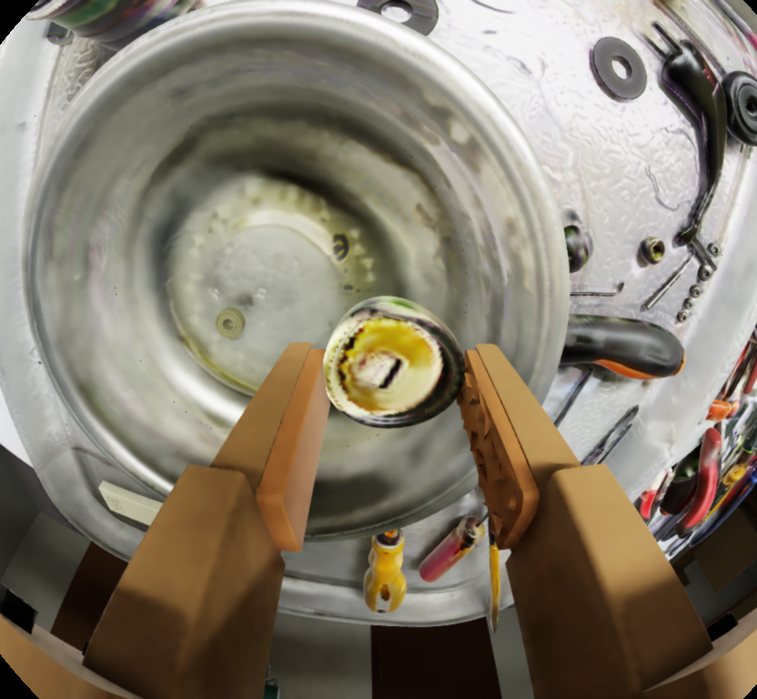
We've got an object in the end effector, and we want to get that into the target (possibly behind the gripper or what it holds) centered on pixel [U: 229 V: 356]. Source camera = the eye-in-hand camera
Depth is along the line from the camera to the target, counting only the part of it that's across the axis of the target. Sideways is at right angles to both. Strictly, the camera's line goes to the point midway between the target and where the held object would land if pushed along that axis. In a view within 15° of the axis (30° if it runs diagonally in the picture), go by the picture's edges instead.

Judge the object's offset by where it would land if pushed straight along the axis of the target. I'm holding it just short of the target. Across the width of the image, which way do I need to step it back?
To the left.
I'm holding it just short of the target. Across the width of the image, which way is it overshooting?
To the right.
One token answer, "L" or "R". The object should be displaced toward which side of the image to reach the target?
L
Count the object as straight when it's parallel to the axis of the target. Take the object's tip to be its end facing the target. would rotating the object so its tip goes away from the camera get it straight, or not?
yes
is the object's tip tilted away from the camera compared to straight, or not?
no
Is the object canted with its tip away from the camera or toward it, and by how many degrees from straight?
Tip toward the camera, 8°
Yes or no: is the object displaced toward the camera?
Yes
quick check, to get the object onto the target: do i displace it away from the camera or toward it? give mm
away from the camera, 13.9 mm
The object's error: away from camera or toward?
Toward the camera.
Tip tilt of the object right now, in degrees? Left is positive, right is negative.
+2°
